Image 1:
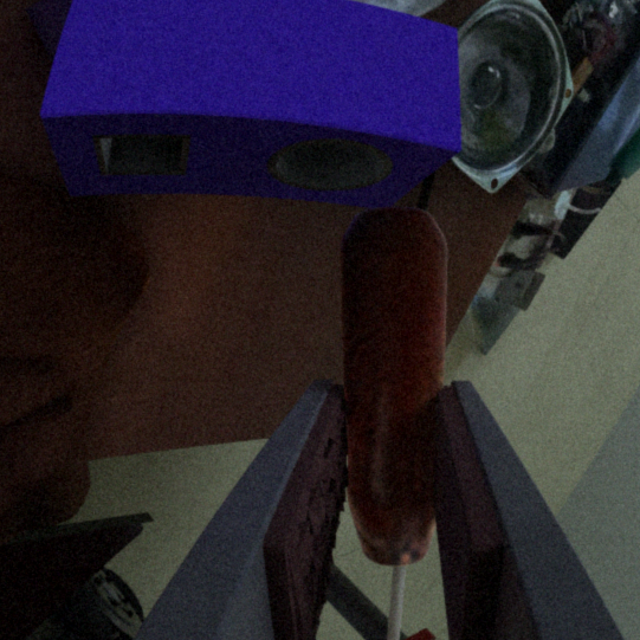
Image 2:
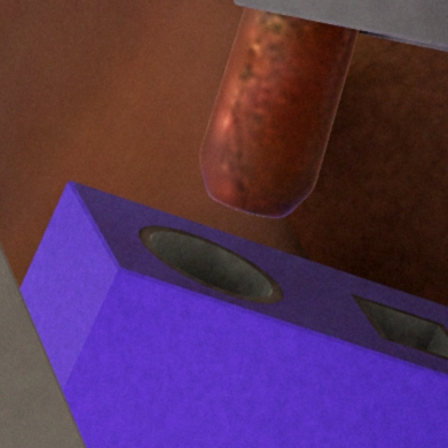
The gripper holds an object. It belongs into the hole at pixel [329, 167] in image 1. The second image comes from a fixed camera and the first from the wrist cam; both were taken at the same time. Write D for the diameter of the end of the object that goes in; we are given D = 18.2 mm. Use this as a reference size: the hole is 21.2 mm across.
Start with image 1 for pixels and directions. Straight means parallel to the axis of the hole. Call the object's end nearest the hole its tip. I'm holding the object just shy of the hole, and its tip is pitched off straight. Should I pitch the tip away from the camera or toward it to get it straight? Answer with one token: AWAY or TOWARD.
AWAY
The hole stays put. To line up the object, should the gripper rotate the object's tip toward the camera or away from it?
Rotate the tip 12° away from the camera.
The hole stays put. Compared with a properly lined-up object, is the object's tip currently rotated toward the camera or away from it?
The tip is rotated 12° toward the camera.
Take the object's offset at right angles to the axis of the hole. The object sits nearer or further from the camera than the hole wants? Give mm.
Nearer, 14.8 mm.
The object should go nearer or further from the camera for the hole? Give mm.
Further, 14.8 mm.
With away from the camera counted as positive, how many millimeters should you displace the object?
14.8 mm
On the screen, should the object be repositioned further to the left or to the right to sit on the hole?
It should be repositioned further to the left.
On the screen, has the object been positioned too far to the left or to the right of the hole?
It has been positioned too far to the right.
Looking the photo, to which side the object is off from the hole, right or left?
Right
